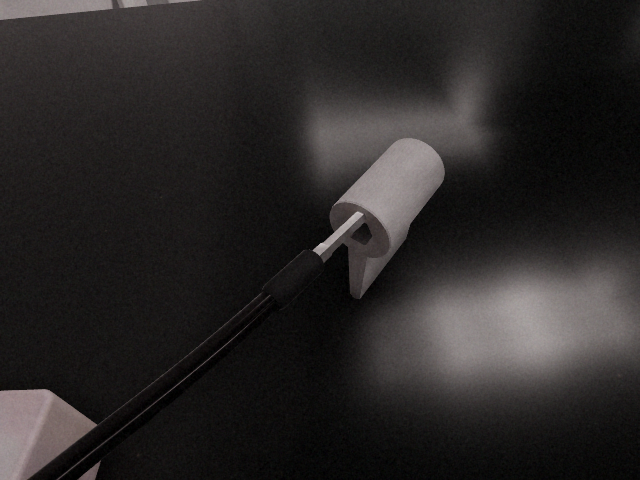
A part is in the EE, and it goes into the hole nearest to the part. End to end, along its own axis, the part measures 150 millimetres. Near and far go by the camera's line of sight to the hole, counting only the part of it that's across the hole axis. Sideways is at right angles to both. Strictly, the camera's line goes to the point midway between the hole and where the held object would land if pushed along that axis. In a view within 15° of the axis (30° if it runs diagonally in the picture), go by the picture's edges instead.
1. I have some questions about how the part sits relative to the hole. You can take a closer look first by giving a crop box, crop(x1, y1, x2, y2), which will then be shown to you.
crop(260, 170, 420, 330)
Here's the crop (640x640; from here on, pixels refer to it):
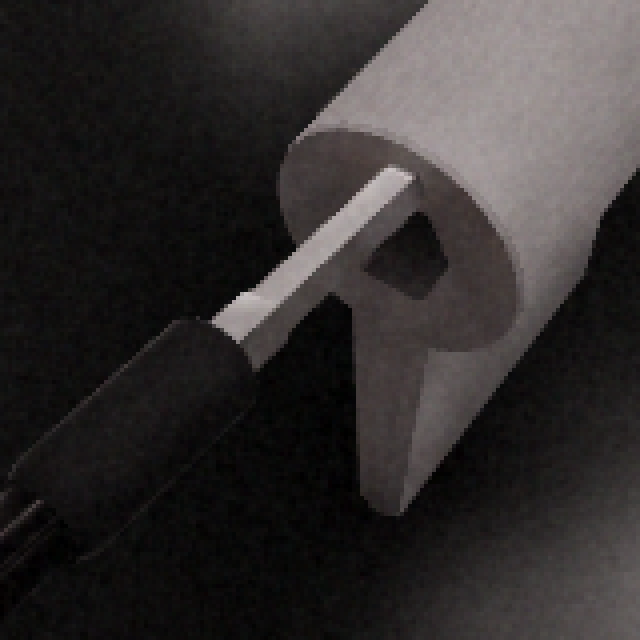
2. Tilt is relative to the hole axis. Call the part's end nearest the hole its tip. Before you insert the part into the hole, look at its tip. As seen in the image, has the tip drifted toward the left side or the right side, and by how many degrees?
The right side, 5 degrees
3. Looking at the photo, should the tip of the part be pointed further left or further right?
It should be pointed further left.
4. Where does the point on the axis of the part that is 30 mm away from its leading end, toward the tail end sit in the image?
(105, 453)
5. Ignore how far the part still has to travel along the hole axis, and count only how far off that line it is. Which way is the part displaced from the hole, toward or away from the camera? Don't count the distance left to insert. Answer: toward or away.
toward
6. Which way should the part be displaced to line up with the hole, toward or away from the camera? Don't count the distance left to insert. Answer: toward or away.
away
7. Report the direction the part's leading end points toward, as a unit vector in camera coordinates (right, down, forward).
[0.64, -0.56, 0.52]
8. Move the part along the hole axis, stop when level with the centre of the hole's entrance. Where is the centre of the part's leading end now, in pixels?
(413, 177)
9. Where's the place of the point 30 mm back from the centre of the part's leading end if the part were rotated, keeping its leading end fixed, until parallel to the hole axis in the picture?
(136, 488)
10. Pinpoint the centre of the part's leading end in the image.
(409, 181)
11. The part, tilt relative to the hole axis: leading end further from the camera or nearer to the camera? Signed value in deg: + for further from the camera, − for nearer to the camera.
1
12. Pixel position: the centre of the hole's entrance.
(393, 244)
